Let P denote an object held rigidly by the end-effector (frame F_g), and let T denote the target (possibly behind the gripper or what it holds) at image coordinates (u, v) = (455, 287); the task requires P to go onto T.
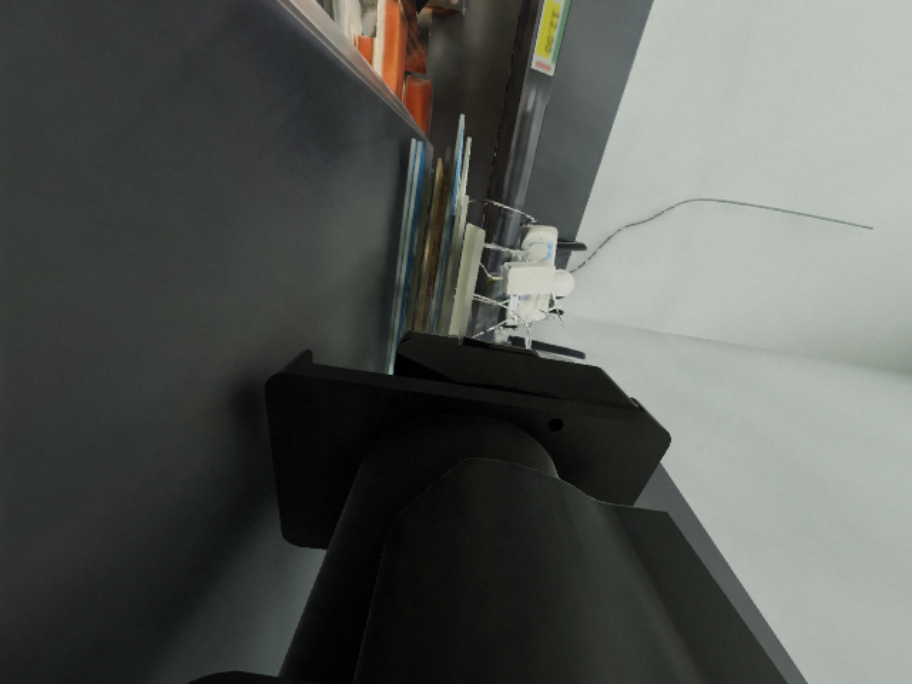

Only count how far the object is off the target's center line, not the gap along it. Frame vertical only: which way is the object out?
Toward the bottom
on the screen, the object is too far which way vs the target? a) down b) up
a
